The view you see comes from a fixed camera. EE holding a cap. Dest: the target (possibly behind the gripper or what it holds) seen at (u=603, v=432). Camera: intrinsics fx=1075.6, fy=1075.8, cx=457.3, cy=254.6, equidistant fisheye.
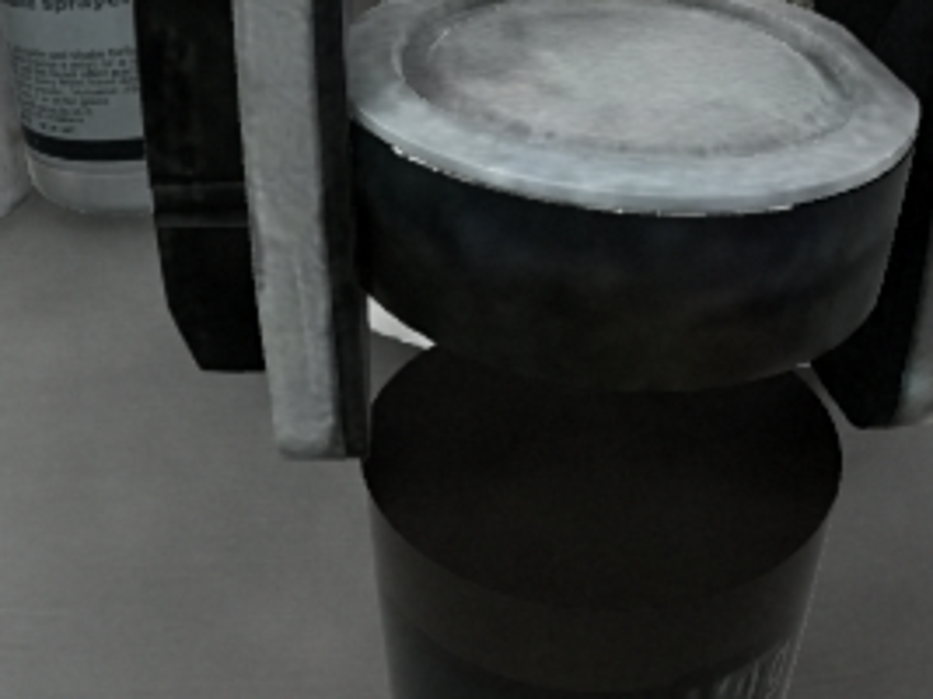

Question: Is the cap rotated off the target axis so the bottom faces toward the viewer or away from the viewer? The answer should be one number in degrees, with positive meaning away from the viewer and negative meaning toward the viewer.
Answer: 3
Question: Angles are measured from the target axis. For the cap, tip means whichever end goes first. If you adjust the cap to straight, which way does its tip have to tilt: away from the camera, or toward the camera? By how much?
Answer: Toward the camera, 3 degrees
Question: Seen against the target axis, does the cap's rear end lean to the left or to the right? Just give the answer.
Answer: right
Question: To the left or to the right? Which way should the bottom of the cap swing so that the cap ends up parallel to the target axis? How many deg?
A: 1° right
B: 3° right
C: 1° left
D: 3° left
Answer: B
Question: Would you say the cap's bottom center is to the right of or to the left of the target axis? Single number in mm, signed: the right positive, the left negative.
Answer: 0
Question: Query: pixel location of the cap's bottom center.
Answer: [613, 217]
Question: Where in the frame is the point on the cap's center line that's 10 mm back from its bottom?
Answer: [625, 92]
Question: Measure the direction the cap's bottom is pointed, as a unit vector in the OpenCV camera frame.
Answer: [-0.01, 0.85, 0.53]
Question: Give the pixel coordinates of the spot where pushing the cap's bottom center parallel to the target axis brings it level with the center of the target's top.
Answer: [603, 430]
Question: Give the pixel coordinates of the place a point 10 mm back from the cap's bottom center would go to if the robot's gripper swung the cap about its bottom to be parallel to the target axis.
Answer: [618, 89]
